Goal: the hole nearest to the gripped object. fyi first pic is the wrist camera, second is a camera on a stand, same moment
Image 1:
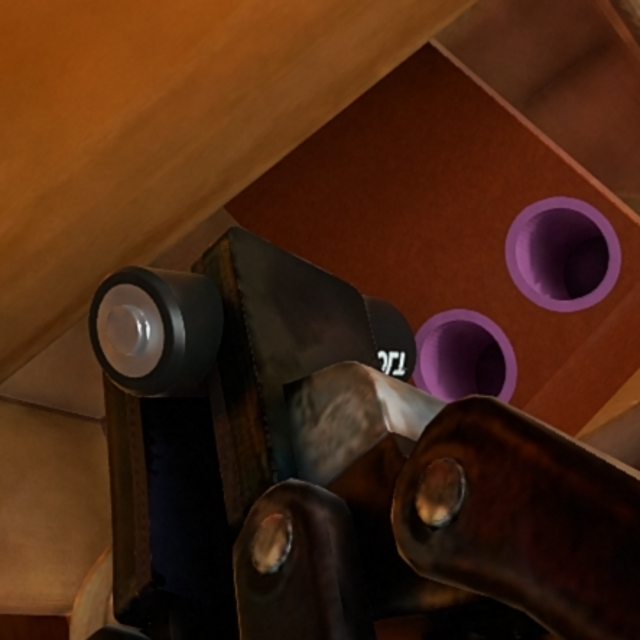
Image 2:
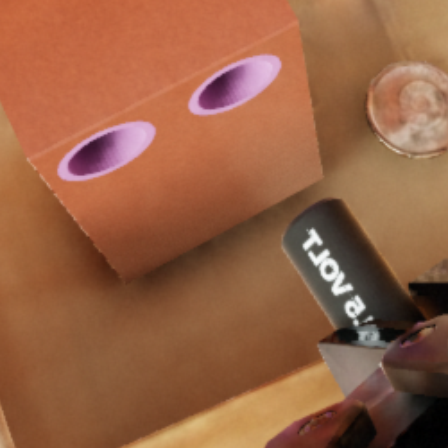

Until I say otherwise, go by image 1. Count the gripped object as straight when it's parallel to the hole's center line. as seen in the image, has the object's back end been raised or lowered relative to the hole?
it's been lowered.
